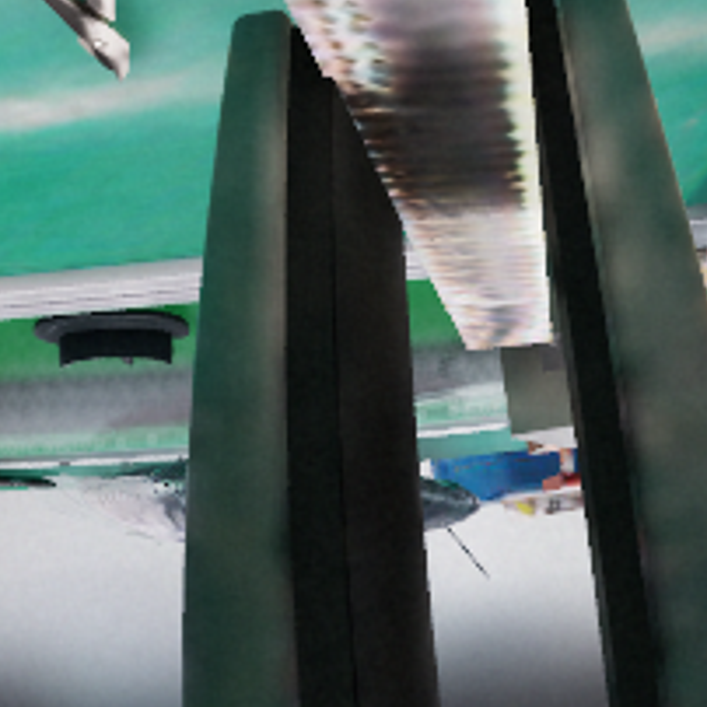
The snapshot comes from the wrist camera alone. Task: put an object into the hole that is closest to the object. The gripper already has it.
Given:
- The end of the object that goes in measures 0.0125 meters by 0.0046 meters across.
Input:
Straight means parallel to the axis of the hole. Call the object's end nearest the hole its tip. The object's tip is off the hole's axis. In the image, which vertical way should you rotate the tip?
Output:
Up
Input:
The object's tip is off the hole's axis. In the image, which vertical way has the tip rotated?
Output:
Down
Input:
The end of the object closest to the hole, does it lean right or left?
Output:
It leans left.
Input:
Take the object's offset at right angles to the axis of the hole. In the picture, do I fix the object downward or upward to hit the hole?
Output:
Fix it downward in the picture.
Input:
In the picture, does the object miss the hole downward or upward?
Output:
It misses upward in the picture.
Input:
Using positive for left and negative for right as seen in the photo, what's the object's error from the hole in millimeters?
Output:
+10.6 mm
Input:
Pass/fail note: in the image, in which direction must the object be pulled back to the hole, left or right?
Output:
Right
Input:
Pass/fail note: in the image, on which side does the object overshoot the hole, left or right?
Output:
Left
